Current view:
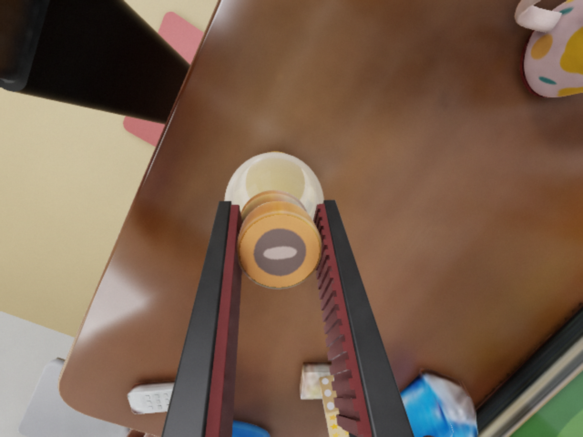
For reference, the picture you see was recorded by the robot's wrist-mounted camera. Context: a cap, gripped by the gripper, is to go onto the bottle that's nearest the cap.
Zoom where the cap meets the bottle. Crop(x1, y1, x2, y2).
crop(180, 150, 340, 310)
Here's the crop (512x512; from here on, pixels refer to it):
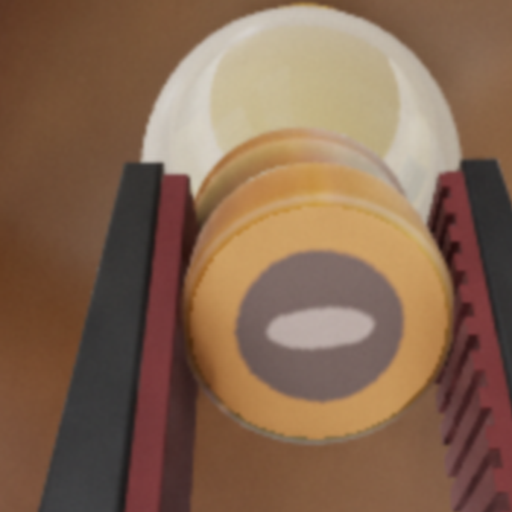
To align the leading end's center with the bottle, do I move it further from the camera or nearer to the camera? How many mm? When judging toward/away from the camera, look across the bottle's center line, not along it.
0 mm
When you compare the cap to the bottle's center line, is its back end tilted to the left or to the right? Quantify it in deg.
2° right
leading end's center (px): (315,282)
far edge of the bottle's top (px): (303,352)
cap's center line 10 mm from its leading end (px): (319,314)
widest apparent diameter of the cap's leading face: 248 px
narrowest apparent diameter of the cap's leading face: 227 px
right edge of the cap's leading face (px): (438,279)
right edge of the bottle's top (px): (414,249)
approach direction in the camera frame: [-0.06, -0.29, 0.96]
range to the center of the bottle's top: 11.0 cm
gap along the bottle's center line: 13 mm
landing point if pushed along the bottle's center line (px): (314,249)
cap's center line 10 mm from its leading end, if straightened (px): (316,313)
